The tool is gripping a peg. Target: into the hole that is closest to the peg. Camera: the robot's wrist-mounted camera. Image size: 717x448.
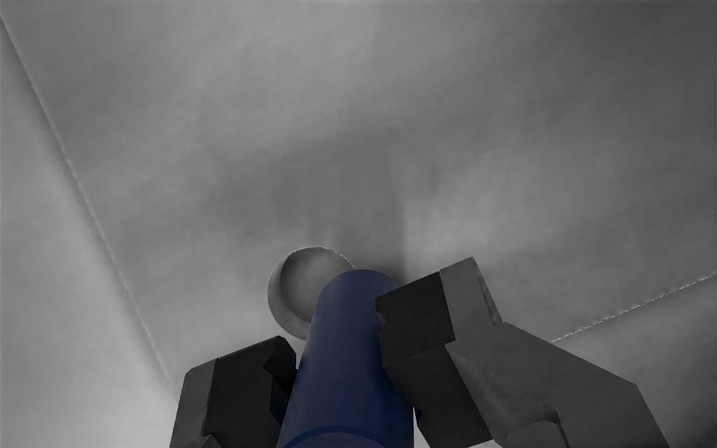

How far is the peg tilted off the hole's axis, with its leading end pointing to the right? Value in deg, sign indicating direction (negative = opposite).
0
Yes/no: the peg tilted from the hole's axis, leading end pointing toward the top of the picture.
yes
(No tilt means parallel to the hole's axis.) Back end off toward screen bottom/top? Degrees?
Toward screen bottom, 13°
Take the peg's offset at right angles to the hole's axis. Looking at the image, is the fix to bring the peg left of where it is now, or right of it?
The fix is to bring it left.
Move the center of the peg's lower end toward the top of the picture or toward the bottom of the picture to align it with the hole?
up
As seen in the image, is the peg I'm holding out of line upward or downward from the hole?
downward
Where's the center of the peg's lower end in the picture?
(363, 312)
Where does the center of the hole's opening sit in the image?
(314, 294)
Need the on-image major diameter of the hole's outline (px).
95 px
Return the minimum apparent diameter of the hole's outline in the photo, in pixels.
92 px
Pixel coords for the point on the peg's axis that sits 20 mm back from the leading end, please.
(356, 368)
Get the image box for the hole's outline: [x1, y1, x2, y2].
[268, 247, 361, 340]
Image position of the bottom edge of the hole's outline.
(315, 341)
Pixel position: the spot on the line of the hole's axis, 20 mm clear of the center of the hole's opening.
(300, 316)
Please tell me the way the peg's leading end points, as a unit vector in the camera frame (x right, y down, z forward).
[0.06, -0.29, 0.95]
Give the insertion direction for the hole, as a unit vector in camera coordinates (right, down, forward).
[0.05, -0.07, 1.00]
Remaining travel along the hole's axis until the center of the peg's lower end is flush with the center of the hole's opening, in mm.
Hard to tell when looking along the axis: probably 0 to 11 mm. A look from the side would help.
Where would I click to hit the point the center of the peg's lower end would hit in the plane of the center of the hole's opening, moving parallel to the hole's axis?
(364, 306)
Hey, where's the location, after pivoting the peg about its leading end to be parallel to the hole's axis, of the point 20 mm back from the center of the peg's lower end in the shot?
(357, 339)
